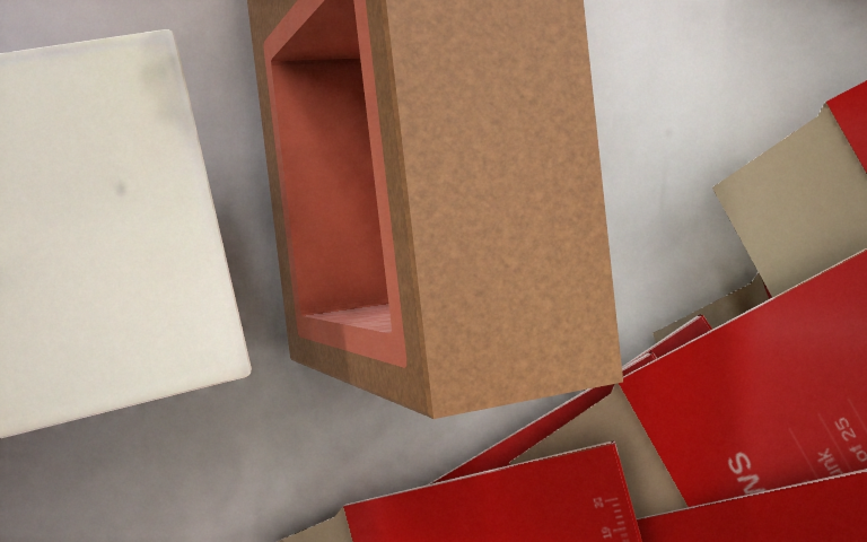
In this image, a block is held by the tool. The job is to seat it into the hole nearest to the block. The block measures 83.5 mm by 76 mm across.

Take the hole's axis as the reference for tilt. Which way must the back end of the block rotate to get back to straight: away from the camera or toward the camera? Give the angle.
Toward the camera, 6°
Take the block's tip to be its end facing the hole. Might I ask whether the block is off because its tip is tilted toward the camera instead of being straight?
Yes
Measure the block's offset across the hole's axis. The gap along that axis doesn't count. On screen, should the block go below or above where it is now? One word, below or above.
above
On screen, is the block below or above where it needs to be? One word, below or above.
below
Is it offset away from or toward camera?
Away
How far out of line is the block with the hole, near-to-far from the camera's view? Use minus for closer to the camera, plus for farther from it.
+10.5 mm
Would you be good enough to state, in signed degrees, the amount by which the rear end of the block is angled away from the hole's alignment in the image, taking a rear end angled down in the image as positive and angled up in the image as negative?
+6°
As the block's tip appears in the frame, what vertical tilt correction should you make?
Tip tilted down
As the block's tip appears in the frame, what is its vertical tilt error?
Tip tilted up
